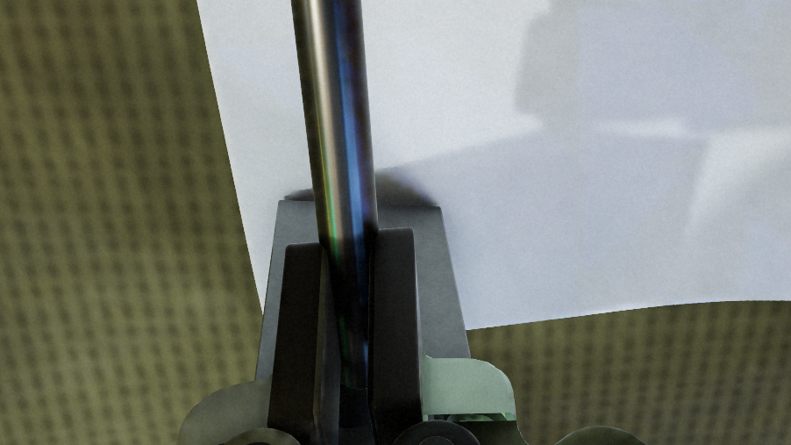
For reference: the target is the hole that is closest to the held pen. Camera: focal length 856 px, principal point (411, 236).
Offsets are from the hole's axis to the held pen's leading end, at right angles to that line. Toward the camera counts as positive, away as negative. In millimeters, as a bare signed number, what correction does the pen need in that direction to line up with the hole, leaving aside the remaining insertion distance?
4.7
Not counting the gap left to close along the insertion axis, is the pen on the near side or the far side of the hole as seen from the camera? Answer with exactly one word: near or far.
far
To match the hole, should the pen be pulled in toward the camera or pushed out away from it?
Pulled in
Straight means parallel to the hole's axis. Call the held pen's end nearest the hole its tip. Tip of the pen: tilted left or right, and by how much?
Right by 7°
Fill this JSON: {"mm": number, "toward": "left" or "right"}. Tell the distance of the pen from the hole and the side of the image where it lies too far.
{"mm": 2.2, "toward": "right"}
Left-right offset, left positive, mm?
-2.2 mm
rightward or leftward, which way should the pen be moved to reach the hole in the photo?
leftward
